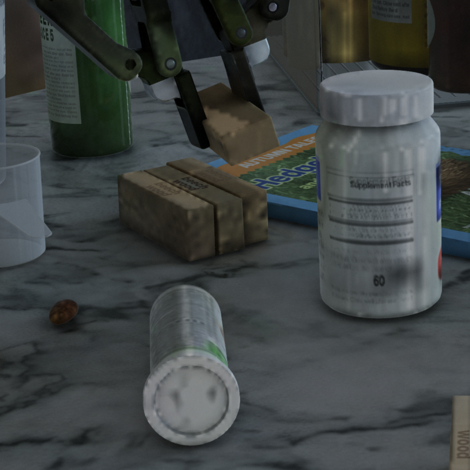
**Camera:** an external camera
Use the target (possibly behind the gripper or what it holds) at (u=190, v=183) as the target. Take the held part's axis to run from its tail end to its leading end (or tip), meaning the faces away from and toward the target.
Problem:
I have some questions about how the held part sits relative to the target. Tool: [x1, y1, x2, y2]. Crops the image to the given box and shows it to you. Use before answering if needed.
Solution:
[130, 20, 420, 310]
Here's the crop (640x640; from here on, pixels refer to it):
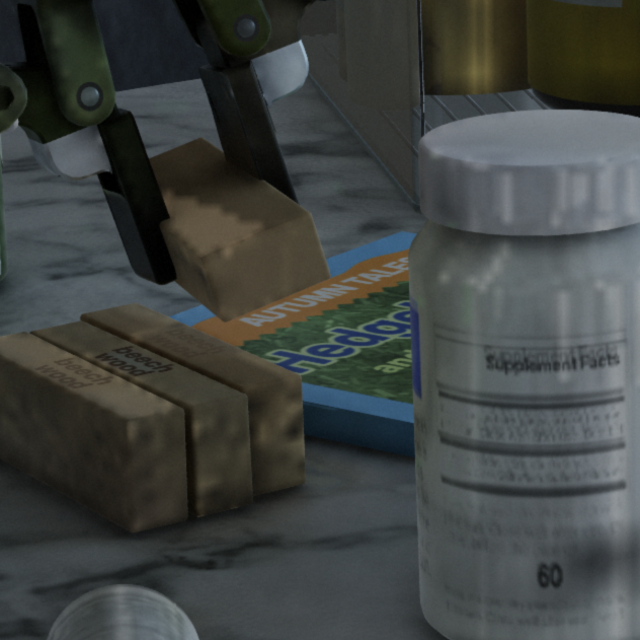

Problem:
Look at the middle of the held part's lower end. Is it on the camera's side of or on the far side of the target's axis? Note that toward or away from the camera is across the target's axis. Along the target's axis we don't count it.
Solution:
camera's side

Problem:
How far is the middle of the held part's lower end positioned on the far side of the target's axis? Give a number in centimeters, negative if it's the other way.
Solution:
-1.44

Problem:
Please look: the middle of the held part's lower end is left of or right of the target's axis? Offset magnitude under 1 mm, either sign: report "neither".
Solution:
right

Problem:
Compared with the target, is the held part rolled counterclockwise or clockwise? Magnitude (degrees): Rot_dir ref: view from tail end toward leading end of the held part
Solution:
13 degrees clockwise

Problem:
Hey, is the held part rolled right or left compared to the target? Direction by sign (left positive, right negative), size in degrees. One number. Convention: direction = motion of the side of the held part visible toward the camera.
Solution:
13

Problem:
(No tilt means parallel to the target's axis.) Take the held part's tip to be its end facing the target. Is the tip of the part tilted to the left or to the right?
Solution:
The tip is tilted to the right.

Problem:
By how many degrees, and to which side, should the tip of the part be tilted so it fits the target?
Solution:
14° to the left

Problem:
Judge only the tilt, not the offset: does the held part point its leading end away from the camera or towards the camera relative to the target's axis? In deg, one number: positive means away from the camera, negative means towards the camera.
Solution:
5

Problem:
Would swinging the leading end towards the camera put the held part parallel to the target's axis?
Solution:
yes
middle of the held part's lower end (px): [224, 259]
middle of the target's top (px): [134, 361]
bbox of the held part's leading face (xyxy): [122, 198, 334, 326]
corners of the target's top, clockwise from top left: [25, 331], [83, 319], [249, 393], [189, 406]
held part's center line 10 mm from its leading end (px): [210, 217]
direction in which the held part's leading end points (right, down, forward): [0.29, 0.88, 0.38]
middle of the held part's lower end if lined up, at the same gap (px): [127, 247]
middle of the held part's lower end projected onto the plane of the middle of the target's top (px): [230, 374]
